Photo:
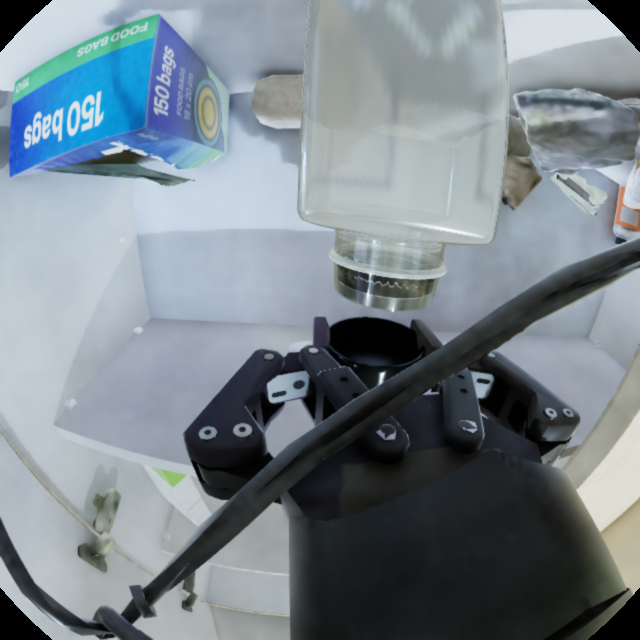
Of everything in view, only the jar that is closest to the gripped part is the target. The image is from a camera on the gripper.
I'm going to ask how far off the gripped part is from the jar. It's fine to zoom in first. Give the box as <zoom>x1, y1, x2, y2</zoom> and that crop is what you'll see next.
<zoom>290, 250, 460, 420</zoom>
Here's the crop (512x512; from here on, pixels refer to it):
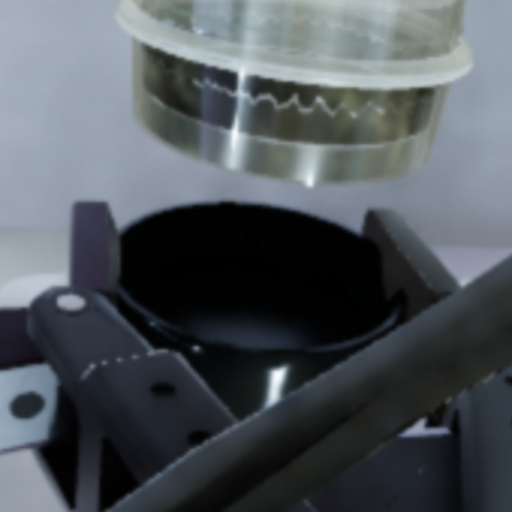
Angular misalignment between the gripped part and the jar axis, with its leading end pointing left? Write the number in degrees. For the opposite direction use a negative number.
1
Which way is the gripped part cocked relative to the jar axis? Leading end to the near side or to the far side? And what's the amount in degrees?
1° to the far side
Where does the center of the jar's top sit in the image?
[282, 121]
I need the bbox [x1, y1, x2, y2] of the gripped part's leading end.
[102, 199, 410, 354]
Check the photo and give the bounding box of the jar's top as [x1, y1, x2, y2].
[133, 74, 430, 186]
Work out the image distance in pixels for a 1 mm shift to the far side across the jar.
2.1
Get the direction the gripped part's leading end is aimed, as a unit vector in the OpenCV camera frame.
[0.03, -0.90, -0.43]
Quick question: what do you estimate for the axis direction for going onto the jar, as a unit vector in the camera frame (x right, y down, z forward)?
[0.05, -0.89, -0.45]
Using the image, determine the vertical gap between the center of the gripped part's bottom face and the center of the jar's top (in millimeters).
27.1
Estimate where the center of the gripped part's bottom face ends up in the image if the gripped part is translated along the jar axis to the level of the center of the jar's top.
[279, 120]
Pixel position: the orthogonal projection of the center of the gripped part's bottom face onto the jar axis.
[260, 267]
